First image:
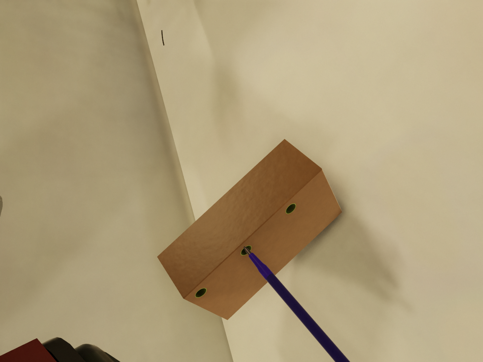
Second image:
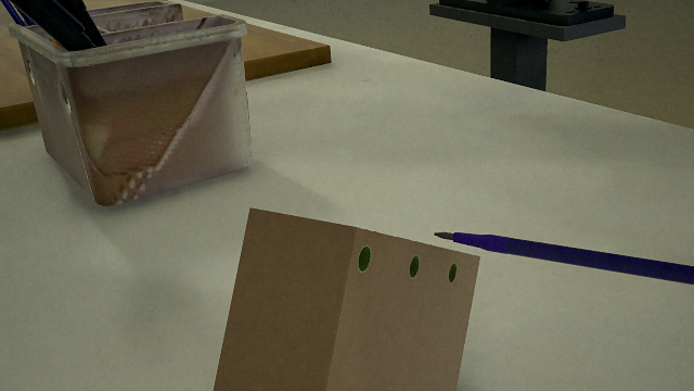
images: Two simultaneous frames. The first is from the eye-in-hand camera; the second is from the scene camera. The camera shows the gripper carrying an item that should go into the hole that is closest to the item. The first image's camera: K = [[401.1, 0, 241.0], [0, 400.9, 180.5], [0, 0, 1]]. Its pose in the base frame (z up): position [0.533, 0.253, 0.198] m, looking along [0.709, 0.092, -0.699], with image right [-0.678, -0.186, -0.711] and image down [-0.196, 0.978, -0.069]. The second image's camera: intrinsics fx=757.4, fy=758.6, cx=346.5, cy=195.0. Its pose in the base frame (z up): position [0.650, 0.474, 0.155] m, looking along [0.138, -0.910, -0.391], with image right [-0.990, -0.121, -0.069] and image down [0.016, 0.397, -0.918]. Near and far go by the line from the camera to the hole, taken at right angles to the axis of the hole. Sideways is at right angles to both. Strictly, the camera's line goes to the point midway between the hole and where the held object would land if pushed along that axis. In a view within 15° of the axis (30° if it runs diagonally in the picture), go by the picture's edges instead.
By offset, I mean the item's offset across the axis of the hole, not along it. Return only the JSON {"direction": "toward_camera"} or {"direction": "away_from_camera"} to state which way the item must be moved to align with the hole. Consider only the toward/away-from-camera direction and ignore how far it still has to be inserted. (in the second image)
{"direction": "toward_camera"}
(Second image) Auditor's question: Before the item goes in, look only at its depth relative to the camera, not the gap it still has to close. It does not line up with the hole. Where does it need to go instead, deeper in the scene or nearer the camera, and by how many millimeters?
Nearer the camera, 1 mm
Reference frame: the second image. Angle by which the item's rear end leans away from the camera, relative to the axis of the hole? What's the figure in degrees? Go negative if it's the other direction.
0
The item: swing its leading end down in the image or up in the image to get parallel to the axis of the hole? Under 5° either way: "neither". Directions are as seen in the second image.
neither
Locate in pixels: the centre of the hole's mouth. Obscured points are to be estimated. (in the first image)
[246, 250]
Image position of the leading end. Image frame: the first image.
[244, 246]
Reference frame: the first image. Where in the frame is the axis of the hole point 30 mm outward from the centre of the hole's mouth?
[285, 297]
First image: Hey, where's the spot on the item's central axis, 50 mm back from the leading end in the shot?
[319, 334]
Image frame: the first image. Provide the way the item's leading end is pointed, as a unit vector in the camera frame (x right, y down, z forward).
[-0.55, -0.55, 0.63]
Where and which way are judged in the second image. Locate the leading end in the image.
[434, 233]
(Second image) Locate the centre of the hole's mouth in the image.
[414, 266]
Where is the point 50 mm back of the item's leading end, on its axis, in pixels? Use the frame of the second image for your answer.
[641, 267]
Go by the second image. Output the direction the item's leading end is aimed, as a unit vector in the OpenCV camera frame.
[-0.87, -0.13, 0.47]
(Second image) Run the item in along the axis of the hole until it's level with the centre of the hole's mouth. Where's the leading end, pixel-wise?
[422, 231]
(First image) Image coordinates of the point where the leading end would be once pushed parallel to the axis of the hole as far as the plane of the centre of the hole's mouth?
[239, 242]
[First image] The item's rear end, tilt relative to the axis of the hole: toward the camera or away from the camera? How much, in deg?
toward, 1°
